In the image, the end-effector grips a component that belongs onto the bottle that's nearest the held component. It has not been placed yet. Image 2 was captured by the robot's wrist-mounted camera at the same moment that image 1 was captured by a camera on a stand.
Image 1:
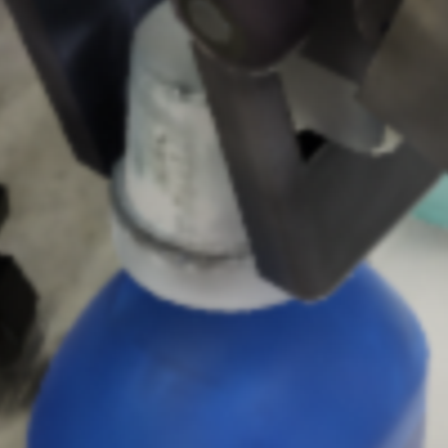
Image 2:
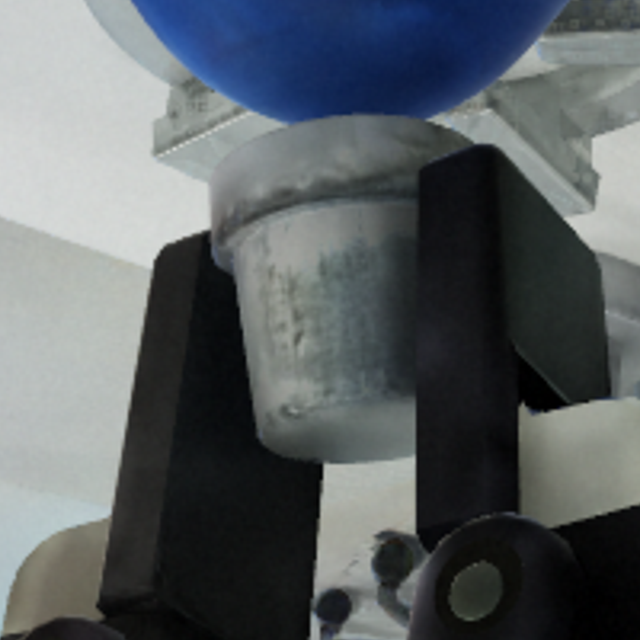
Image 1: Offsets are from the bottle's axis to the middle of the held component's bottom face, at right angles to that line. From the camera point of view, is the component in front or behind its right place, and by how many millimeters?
Behind, 5.6 mm

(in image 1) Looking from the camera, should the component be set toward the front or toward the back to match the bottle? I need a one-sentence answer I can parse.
It should be set toward the front.

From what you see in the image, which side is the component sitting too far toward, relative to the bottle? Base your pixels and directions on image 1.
The right

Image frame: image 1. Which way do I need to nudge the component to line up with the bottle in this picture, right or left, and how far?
Left, 1.7 mm

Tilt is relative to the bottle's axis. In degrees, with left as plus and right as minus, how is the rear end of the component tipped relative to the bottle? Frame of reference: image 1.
+2°

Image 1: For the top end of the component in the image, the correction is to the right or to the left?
right

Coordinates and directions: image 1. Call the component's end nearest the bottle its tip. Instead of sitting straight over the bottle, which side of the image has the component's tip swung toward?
Right

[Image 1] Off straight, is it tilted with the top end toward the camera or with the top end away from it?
Top away
